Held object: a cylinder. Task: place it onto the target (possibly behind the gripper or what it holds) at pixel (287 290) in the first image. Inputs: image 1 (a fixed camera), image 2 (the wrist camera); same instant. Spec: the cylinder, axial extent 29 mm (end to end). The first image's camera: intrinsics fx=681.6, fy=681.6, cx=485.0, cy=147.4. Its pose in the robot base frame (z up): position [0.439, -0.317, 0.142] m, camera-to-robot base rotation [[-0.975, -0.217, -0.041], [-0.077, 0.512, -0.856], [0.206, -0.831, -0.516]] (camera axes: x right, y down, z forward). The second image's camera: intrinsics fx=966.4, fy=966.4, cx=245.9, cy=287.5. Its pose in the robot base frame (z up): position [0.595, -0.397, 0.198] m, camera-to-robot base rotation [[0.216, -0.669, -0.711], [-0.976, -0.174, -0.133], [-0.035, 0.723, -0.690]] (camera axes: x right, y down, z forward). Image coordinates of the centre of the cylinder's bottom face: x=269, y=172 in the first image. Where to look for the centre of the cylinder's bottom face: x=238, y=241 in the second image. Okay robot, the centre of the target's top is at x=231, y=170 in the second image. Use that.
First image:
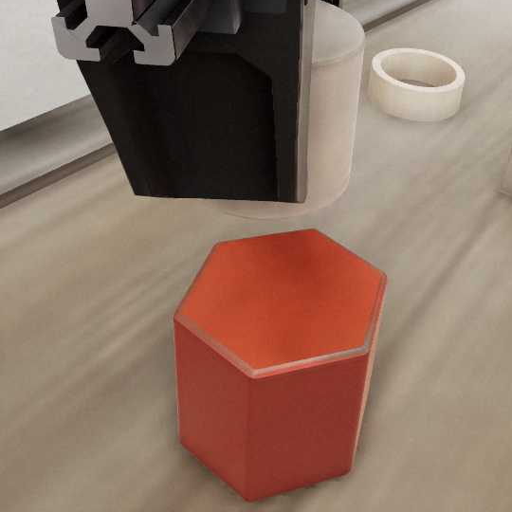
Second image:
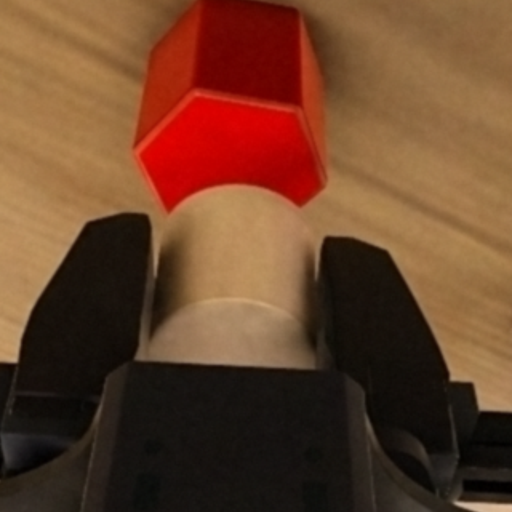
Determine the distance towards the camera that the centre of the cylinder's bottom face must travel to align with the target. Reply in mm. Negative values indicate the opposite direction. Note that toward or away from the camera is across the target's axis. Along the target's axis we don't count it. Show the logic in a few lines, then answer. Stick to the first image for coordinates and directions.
The first image: leading end at x=269, y=172, target at x=287, y=290
The second image: leading end at x=238, y=241, target at x=231, y=170
Let g be the gap along the axis, d the offset away from the first image's camera, and s the offset to the right in the first image
s ≈ -4.8 mm
In the first image it looks 21.0 mm out along the axis: 0.71 g + 0.71 d + 0.02 s = 21.0
In the second image it looks 2.2 mm across the axis (right is positive): 0.99 d + 0.14 s = 2.2
Solving: g = 26.8 mm, d = 2.9 mm
Answer: 2.9
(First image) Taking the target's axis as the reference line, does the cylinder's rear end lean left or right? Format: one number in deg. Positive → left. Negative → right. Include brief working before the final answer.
Leading end at x=269, y=172
10 mm back along its center line: x=271, y=125
If it were straight, that would be at x=271, y=125
The difference has a component of 0.7 px left
At about 6.01 px/mm, that's 0.7 / 6.01 = 0.1 mm
Its rear end leans asin(0.1 / 10) = 1° that way, so its leading end points right
Answer: 1
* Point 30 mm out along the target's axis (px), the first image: x=297, y=168
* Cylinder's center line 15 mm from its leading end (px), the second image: x=235, y=298
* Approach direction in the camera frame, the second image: [0.03, -0.72, 0.69]
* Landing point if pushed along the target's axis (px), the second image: x=243, y=152
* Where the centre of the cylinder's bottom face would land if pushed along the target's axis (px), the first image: x=263, y=280
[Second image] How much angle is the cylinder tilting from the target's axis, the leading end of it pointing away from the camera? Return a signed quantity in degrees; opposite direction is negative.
1
